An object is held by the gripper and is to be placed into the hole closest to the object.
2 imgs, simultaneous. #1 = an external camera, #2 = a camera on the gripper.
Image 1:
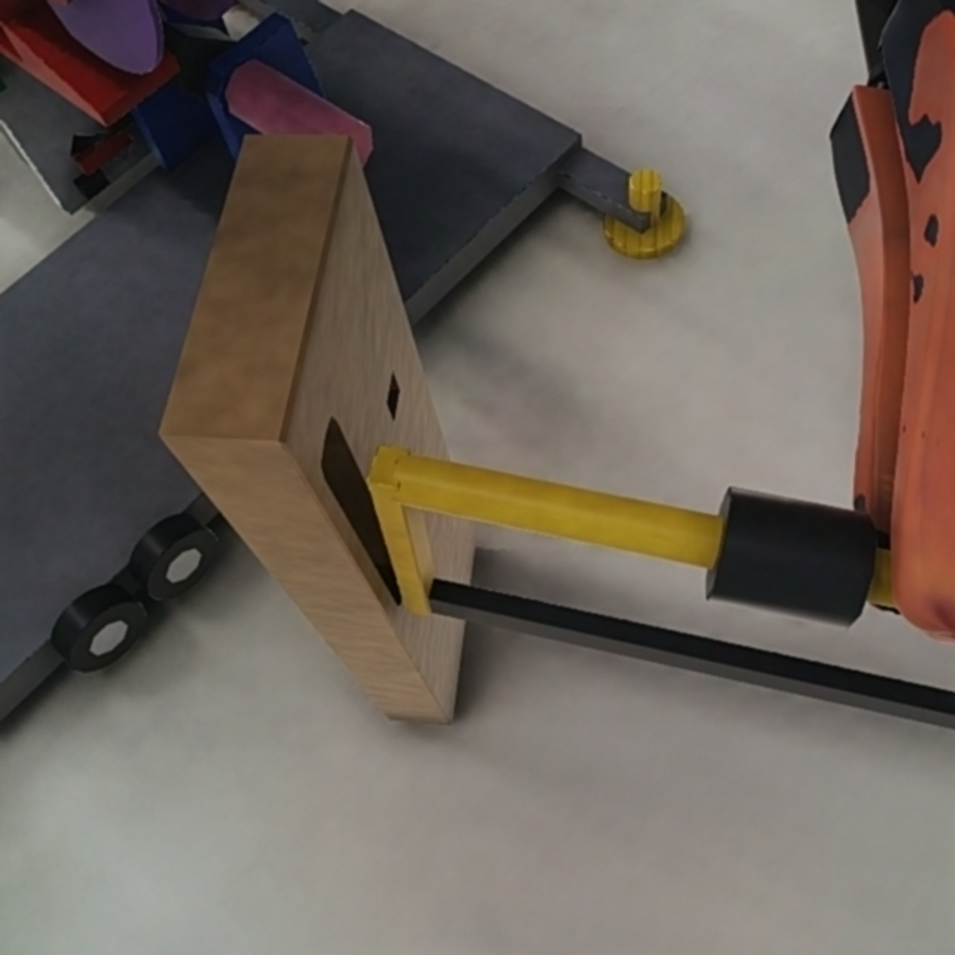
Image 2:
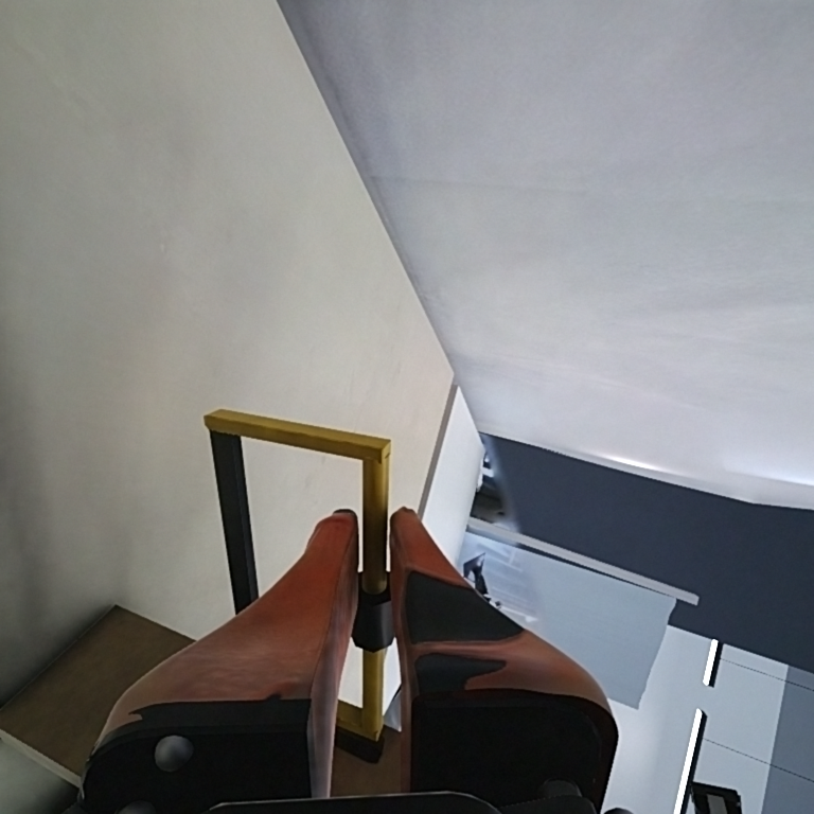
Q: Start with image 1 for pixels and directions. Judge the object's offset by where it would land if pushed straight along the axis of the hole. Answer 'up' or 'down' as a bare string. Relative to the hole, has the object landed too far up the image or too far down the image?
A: down
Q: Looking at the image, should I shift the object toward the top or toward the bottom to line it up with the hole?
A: Shift it toward the top of the image.
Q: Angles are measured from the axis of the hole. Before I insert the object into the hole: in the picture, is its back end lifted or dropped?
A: Dropped
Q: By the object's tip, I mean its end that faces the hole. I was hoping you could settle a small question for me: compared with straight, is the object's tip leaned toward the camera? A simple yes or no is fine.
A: Yes
